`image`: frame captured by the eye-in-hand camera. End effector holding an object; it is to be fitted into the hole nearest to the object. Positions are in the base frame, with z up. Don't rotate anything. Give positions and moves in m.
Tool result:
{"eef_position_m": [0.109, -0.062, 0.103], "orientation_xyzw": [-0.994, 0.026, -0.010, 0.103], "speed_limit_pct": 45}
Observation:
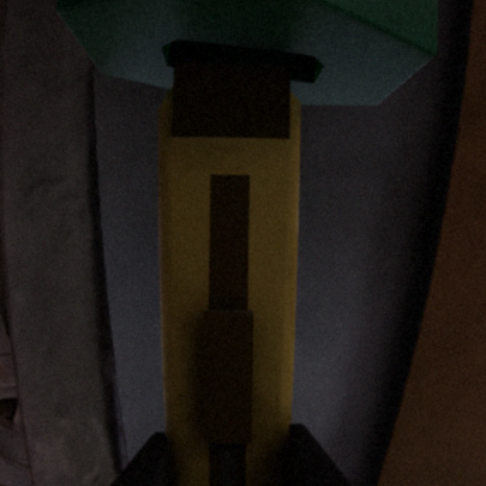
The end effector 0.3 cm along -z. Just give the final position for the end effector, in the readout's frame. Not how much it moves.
[0.109, -0.062, 0.100]
